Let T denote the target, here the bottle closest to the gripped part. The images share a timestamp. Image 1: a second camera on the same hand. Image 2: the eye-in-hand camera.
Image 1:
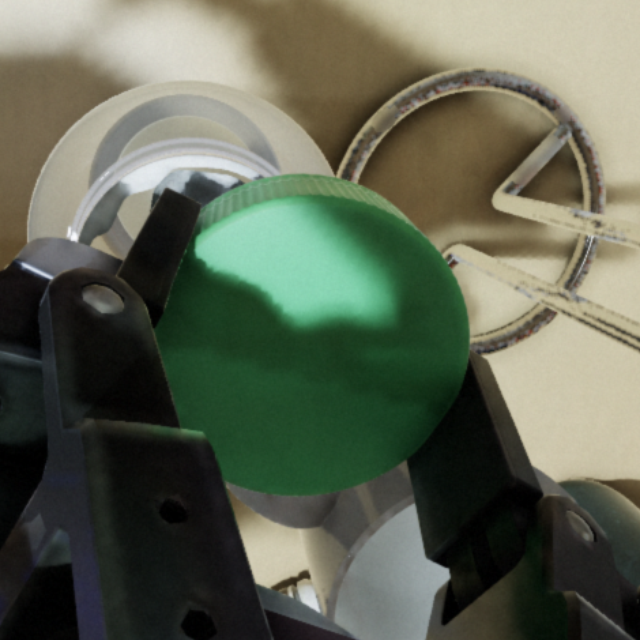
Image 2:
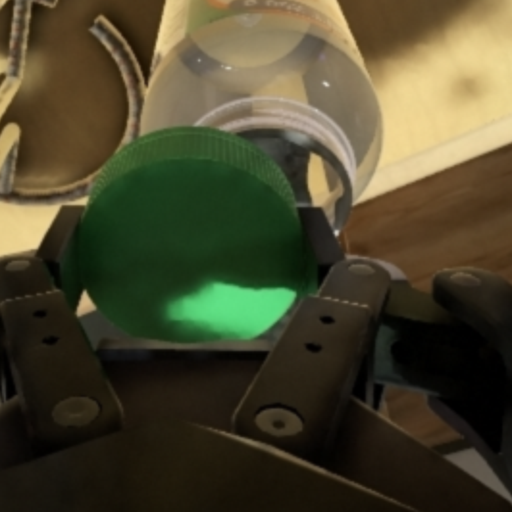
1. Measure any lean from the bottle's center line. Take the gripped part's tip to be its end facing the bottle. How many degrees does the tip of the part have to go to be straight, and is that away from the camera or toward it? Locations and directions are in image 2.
7.0°, toward the camera

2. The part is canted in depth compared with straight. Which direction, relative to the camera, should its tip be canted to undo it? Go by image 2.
Toward the camera

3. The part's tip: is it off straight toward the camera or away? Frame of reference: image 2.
Away, by 7.0°.

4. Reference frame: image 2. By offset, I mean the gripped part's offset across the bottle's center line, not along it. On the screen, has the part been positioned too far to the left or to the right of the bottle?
It has been positioned too far to the left.

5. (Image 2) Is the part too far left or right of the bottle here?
left

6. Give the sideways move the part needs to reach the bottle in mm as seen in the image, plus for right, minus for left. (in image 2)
+20.9 mm

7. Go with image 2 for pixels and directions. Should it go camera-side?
Yes.

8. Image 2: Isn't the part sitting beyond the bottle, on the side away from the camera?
Yes
